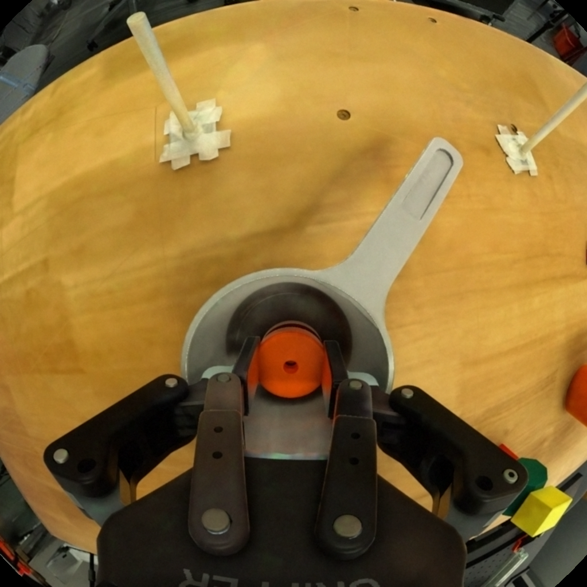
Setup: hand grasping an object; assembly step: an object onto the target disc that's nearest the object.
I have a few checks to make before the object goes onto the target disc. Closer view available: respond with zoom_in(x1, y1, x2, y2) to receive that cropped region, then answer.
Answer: zoom_in(240, 290, 360, 410)
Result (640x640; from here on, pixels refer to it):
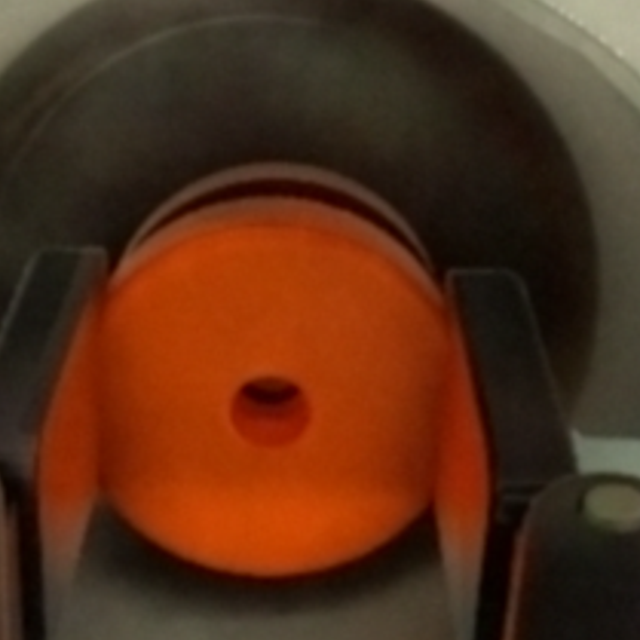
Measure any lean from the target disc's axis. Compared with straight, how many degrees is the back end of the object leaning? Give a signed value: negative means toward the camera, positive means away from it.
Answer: +5°
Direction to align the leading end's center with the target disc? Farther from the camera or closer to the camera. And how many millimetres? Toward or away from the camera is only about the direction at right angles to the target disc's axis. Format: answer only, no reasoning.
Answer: 0.0 mm
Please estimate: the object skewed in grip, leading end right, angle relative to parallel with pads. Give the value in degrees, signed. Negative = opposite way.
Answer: -1
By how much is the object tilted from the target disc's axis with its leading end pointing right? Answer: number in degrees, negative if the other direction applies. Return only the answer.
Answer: 0
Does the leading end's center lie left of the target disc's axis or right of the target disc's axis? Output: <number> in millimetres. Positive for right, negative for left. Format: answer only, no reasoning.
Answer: -0.4
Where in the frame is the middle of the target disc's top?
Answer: (274, 353)
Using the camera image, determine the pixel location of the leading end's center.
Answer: (270, 370)
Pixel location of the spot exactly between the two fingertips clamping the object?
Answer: (272, 351)
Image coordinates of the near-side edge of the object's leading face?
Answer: (271, 192)
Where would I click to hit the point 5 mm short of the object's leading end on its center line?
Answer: (269, 390)
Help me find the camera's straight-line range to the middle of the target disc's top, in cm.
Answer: 15.0 cm
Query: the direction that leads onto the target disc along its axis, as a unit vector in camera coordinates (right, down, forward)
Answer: [-0.01, -0.08, 1.00]
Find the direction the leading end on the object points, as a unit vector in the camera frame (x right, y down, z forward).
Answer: [0.00, -0.16, 0.99]
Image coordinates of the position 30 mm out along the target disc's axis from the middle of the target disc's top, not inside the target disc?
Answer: (273, 461)
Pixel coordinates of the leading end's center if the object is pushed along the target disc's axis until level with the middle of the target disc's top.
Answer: (270, 353)
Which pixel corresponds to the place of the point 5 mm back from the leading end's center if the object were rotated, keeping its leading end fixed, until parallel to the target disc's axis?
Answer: (270, 386)
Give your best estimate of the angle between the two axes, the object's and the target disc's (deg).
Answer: 5
